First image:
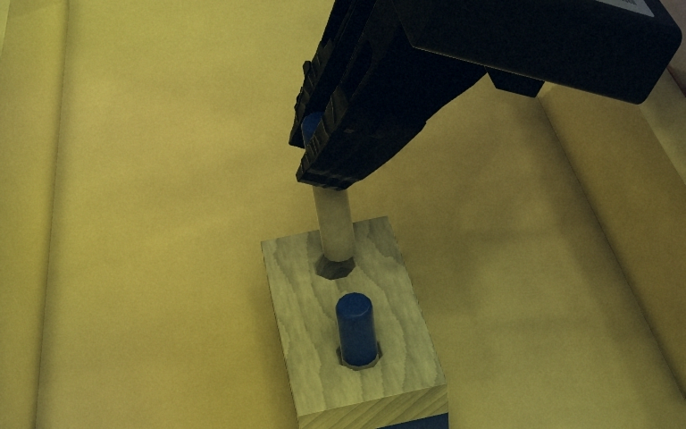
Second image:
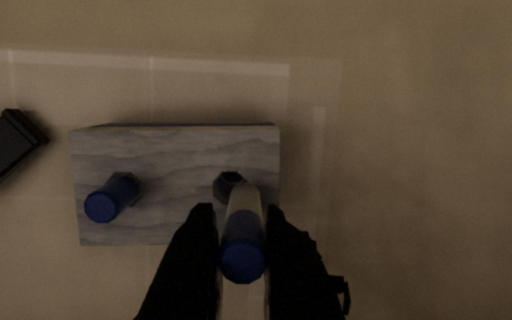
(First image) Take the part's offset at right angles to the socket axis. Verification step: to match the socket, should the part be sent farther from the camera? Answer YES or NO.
NO

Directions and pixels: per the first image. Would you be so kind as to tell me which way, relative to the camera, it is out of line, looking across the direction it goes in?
Away from the camera

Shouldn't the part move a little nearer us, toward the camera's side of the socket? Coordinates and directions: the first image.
Yes

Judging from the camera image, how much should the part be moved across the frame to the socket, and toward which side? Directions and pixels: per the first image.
1.9 mm toward the left
